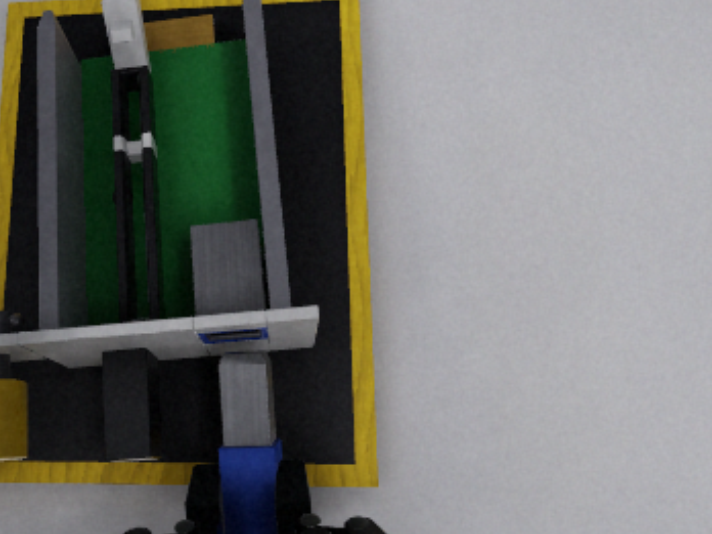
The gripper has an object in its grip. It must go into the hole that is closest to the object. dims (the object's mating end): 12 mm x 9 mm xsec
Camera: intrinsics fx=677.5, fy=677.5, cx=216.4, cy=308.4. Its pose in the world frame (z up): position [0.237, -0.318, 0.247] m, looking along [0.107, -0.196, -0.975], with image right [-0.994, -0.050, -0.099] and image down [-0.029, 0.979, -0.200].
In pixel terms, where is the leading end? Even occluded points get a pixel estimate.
(244,351)
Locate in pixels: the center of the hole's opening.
(233,336)
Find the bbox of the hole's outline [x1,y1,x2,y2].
[204, 329, 261, 342]
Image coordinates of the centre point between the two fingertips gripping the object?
(251,491)
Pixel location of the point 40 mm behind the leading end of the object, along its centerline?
(254,510)
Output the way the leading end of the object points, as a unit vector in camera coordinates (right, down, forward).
[-0.07, -1.00, 0.02]
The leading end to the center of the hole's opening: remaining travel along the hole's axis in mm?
4 mm
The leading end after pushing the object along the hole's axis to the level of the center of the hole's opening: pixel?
(243,337)
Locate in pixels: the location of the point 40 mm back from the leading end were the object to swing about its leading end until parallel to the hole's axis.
(257,516)
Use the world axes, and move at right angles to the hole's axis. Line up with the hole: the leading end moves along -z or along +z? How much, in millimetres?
Hard to tell from this view: probably between 4 mm -z and 7 mm +z. I'd look again from closer, or from another side.
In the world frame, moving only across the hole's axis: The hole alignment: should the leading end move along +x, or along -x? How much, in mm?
+x, 2 mm
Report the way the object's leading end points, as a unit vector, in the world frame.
[0.10, -0.98, 0.19]
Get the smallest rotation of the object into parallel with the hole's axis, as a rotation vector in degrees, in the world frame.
[13, 2, 1]
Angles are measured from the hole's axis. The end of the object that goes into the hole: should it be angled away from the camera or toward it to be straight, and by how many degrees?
Away from the camera, 13°
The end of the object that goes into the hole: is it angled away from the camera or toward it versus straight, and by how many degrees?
Toward the camera, 13°
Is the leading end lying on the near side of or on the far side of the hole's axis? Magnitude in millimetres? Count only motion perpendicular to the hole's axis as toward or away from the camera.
Unclear from this view: probably between 4 mm to the near side and 7 mm to the far side. I'd look again from closer, or from another side.
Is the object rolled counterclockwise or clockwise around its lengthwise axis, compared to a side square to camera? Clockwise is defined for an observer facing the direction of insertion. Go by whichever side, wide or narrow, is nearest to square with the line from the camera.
Counterclockwise
